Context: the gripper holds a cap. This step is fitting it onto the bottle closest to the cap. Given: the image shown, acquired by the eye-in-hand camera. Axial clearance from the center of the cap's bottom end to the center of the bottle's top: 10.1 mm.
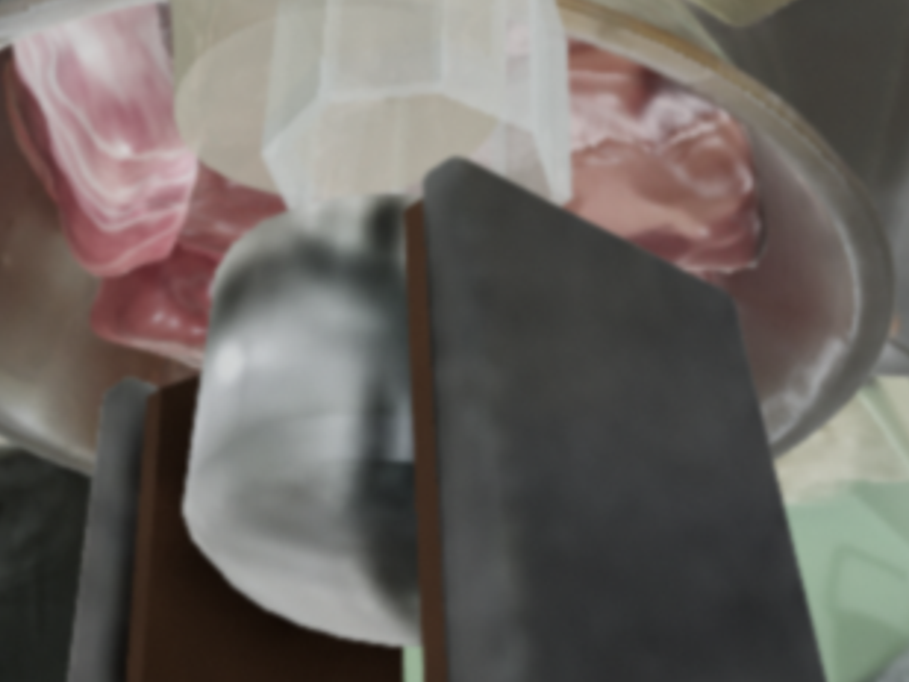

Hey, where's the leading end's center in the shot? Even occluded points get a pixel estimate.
(404, 314)
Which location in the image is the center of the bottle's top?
(416, 176)
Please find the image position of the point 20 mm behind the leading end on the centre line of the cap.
(393, 559)
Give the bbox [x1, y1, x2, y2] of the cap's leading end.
[211, 193, 603, 420]
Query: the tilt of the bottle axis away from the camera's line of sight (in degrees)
54°
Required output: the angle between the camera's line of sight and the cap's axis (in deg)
56°
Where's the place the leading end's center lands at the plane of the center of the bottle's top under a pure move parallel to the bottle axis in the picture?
(408, 206)
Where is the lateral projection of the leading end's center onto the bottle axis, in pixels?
(412, 285)
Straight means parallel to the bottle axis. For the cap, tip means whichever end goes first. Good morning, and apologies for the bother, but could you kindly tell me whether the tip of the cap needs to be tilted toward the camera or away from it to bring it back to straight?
Toward
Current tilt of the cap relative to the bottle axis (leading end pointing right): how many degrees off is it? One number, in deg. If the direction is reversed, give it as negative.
0
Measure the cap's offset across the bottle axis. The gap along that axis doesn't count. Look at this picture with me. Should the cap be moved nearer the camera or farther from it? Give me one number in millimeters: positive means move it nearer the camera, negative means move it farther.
+4.1 mm
